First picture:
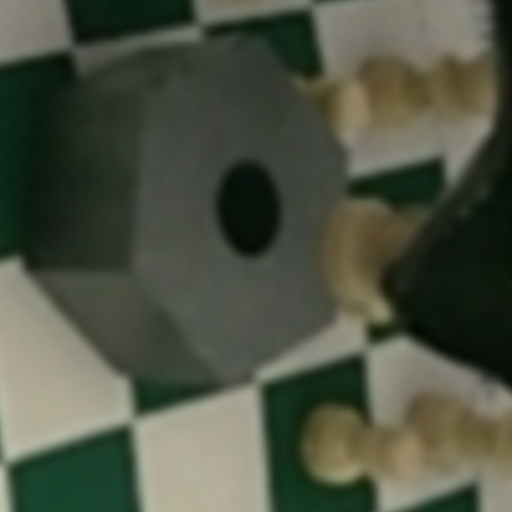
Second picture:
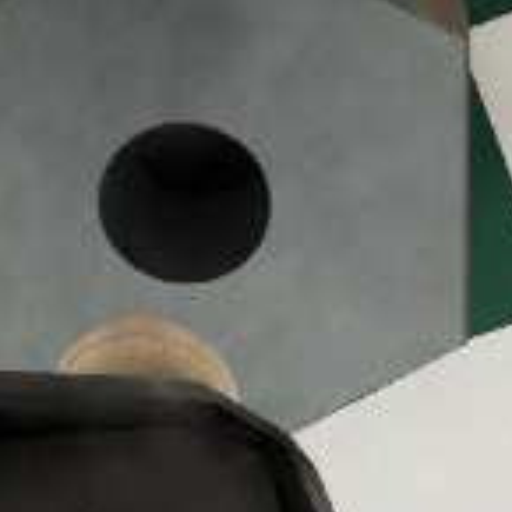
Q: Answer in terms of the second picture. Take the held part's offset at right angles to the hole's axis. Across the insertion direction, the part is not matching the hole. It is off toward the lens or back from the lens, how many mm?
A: Back from the lens, 8 mm.
